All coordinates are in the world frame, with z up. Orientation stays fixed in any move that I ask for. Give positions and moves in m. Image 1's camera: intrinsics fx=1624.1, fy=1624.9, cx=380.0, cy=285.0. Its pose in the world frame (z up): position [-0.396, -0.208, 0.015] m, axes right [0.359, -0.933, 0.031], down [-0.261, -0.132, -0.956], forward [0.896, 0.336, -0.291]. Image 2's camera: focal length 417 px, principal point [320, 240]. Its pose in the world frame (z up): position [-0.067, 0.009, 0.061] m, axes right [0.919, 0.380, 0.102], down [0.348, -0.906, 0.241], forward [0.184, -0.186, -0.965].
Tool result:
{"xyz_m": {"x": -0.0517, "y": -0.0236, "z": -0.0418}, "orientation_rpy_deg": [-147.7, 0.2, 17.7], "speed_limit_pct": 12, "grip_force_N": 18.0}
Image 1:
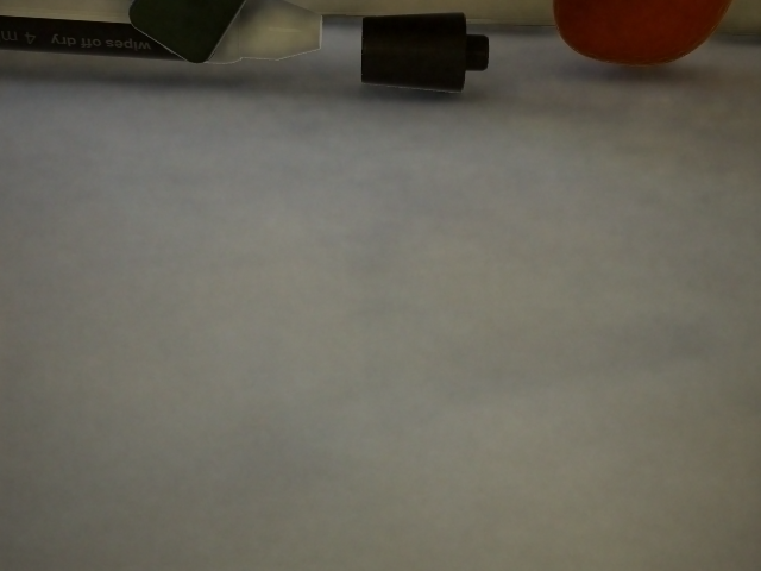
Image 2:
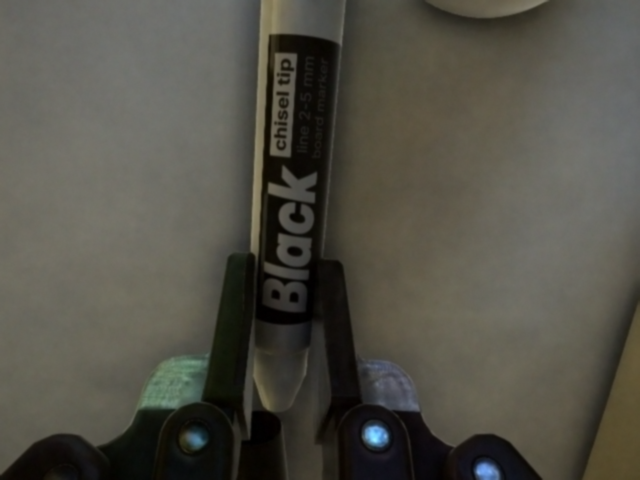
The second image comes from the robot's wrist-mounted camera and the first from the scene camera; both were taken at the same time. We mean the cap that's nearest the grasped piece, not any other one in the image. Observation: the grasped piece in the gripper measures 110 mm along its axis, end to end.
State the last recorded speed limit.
12%
